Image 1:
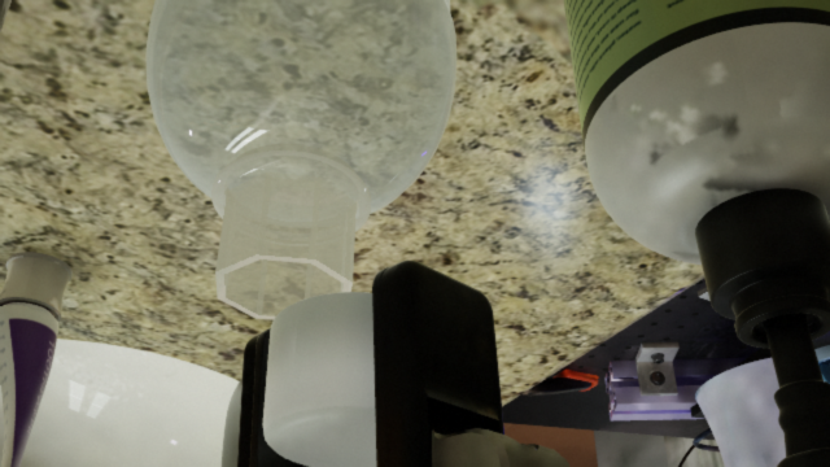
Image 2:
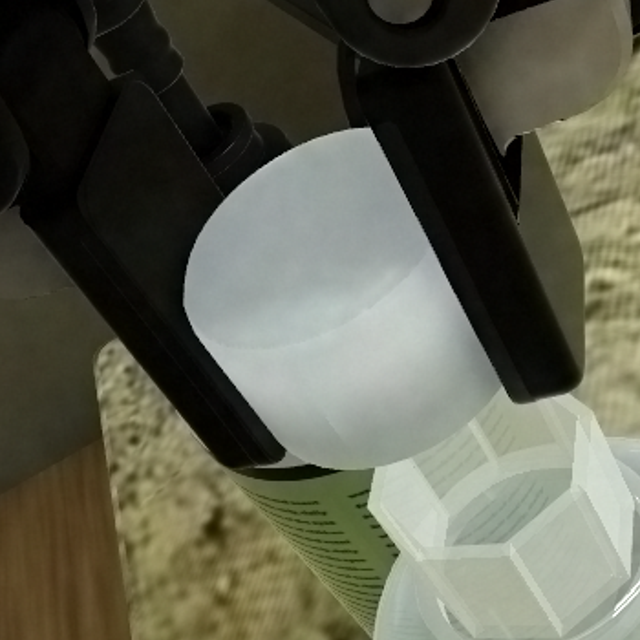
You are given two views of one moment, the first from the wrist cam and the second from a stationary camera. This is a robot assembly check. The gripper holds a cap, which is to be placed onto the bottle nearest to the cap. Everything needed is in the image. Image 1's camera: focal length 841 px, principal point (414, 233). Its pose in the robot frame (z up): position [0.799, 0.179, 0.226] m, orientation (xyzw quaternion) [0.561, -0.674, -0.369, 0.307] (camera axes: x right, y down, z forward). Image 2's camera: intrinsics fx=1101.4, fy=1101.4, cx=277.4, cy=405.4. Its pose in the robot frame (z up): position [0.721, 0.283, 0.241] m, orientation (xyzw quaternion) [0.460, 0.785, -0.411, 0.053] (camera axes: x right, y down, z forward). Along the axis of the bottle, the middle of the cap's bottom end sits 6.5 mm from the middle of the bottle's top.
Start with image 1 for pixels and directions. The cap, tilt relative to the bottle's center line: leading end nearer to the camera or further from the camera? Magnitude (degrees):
0.5° further
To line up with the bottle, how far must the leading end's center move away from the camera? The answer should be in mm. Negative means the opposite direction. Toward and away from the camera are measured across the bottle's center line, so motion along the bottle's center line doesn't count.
-1.4
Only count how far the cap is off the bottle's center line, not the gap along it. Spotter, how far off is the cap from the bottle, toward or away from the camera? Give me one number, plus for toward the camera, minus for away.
-1.4 mm
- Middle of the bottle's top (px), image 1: (283, 290)
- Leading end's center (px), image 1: (359, 333)
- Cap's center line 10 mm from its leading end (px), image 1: (357, 390)
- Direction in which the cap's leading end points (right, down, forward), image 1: [0.00, -0.84, 0.55]
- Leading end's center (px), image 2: (388, 353)
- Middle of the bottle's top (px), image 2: (477, 460)
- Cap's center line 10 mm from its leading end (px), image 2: (347, 289)
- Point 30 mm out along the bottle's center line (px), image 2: (348, 248)
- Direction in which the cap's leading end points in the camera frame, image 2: [0.47, 0.59, 0.66]
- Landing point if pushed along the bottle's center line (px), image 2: (412, 391)
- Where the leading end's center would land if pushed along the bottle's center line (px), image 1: (360, 299)
